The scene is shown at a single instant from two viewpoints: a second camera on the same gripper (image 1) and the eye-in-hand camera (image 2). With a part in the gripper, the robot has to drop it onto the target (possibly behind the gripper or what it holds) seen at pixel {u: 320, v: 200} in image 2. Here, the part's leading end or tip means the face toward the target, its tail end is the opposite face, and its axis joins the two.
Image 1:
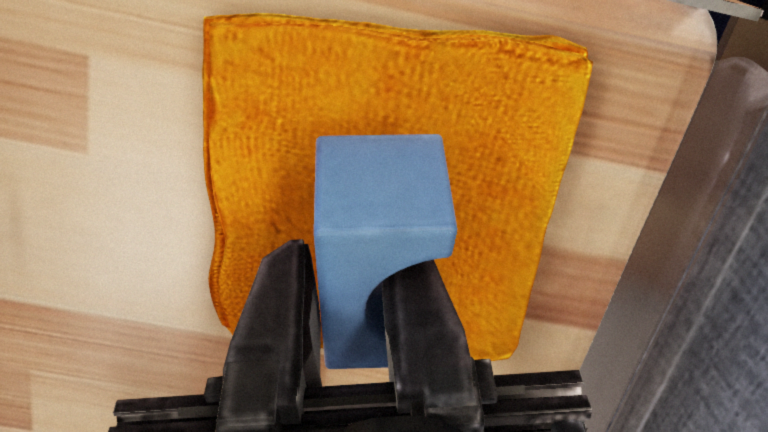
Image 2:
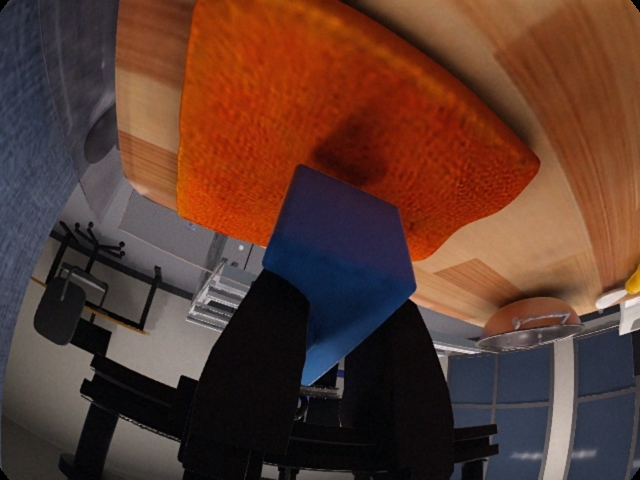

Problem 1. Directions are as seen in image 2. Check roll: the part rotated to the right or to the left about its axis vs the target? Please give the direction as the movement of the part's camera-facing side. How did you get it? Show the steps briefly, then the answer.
Across its leading end, its midline runs from [264, 242] to [351, 274]
Matched to the target, that would run from [265, 240] to [349, 275]
So it's rolled about 4° to the left
=> Left

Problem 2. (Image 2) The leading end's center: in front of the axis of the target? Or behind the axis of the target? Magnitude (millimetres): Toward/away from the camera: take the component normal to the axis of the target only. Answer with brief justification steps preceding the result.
Image 2: leading end at [309, 258], target at [320, 200]
Image 1: leading end at [376, 215], target at [384, 214]
Let g be the gap along the axis, d the offset away from image 2's camera, and s the offset to the right in image 2
s ≈ 0.3 mm
In image 2 it looks 18.8 mm out along the axis: 0.8 g + 0.59 d = 18.8
In image 1 it looks 0.2 mm out along the axis: 0.45 g - 0.87 d + 0.18 s = 0.2
Solving: g = 17.1 mm, d = 8.7 mm
=> 8.7 mm behind

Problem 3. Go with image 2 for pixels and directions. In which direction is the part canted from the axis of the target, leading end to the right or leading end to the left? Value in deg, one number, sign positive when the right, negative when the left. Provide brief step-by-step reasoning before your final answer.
Leading end at [309, 258]
10 mm back along its center line: [305, 281]
If it were straight, that would be at [303, 288]
The difference has a component of 1.0 px to the right
At about 3.34 px/mm, that's 1.0 / 3.34 = 0.3 mm
Its tail end leans asin(0.3 / 10) = 2° that way, so its leading end points to the left
=> -2

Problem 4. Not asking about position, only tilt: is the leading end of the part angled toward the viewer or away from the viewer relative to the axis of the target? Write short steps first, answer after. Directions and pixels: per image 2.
If it were straight, the part would be seen about 66° from end-on
It's seen about 43° from end-on
Its tail end leans 66 - 43 = 23° toward the viewer, so its leading end points away from the viewer
=> Away

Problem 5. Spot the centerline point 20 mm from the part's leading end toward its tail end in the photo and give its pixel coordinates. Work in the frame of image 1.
[380, 276]

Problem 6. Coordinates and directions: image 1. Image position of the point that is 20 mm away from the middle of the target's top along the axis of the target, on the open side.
[384, 247]

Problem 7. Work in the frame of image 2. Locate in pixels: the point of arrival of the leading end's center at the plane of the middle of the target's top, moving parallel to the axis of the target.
[318, 215]

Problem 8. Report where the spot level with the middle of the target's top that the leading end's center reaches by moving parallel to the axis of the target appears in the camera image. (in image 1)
[377, 188]

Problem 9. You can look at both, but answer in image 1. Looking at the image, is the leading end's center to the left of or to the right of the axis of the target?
Left

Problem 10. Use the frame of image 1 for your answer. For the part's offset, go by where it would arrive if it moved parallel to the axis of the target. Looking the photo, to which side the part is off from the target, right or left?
Left
